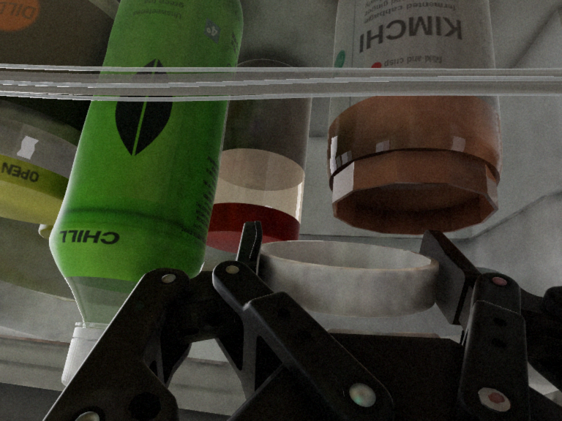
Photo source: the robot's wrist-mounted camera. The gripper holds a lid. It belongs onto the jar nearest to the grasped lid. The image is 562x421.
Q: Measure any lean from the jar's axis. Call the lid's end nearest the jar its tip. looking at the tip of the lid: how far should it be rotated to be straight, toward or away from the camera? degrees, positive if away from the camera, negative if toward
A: +21.6°

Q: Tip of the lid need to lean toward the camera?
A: No

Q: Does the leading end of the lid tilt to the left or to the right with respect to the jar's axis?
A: right
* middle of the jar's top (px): (408, 213)
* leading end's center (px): (343, 252)
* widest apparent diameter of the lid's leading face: 185 px
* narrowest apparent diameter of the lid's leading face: 27 px
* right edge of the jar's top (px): (495, 215)
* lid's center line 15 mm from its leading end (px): (340, 287)
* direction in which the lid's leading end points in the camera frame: [0.05, -1.00, -0.04]
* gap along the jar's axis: 20 mm
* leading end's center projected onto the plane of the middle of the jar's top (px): (345, 207)
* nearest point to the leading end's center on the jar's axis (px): (409, 258)
